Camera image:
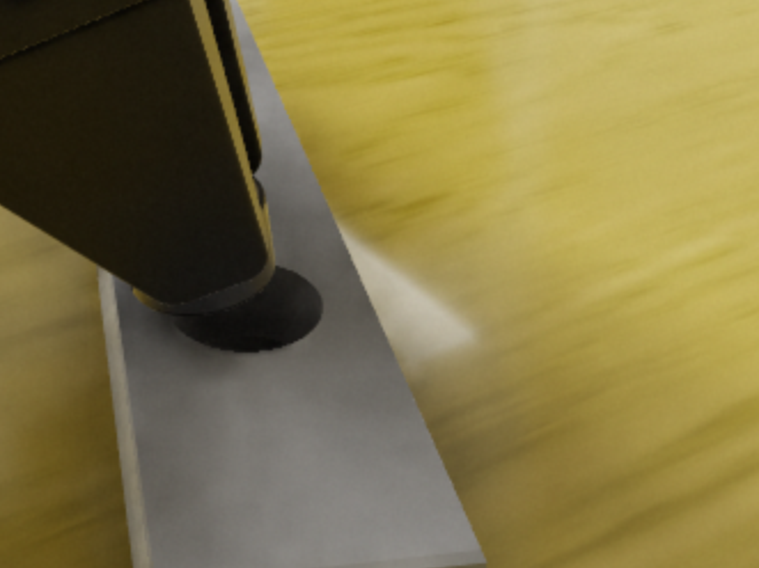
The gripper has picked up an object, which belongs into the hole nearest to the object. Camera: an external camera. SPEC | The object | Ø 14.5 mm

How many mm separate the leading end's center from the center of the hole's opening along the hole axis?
2.5 mm
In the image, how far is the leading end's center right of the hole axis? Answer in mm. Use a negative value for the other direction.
-4.1
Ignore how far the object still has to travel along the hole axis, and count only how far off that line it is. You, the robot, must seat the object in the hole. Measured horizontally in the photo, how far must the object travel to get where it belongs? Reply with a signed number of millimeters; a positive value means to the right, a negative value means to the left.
+4.1 mm
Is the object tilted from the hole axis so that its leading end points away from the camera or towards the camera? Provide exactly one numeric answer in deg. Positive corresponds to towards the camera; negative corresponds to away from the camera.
-2
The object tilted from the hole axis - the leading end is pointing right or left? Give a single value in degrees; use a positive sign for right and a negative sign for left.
8
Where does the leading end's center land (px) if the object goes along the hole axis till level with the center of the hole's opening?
[203, 295]
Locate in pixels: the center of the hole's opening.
[245, 304]
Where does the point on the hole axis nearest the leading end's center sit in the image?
[245, 282]
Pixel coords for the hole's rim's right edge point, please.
[322, 304]
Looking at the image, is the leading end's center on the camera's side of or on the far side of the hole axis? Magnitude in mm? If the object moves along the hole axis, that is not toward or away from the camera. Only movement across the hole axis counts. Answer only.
1.4 mm to the far side
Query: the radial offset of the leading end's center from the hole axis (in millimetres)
4.4
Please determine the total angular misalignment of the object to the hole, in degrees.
8
